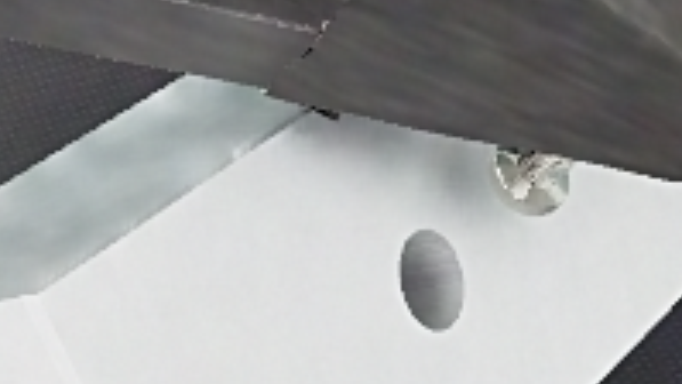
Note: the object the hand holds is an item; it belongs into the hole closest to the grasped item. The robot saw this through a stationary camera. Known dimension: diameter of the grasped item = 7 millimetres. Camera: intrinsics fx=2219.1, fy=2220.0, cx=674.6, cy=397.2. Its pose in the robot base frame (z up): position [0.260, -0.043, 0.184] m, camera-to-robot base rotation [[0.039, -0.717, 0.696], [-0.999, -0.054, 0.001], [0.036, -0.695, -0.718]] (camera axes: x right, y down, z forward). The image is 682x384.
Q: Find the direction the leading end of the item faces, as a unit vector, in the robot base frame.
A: [0.18, 0.52, -0.83]
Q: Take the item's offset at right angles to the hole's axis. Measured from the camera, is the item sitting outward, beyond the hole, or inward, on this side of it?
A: Outward
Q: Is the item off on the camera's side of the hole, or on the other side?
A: the other side
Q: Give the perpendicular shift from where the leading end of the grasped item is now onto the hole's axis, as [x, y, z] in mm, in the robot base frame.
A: [-8.7, 1.8, -1.3]
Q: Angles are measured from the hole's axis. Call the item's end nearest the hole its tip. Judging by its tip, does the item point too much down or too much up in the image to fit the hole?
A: down
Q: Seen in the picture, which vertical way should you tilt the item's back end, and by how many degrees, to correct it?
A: Down, 21°
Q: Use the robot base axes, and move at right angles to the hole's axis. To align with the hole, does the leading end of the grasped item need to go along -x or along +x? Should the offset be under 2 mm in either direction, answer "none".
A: -x
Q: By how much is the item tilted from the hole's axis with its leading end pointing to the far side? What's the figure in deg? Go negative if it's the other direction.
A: 16
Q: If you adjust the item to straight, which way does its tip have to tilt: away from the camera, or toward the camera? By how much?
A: Toward the camera, 16 degrees
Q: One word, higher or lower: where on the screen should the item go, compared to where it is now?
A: lower
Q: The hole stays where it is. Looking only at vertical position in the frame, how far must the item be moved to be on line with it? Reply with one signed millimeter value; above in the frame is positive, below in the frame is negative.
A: -6.0 mm
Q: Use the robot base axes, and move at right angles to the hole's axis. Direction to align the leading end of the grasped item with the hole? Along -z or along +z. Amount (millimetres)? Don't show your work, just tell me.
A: 1.3 mm -z
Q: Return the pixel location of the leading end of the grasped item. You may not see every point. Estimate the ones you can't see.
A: (517, 186)
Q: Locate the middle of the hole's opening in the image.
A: (432, 280)
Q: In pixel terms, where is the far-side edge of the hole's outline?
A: (463, 273)
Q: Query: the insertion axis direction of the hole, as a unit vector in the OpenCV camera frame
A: [-0.84, 0.12, 0.53]
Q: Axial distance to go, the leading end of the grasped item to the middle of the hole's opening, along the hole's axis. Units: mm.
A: 5.3 mm
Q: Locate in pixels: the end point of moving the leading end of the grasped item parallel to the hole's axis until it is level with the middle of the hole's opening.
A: (465, 197)
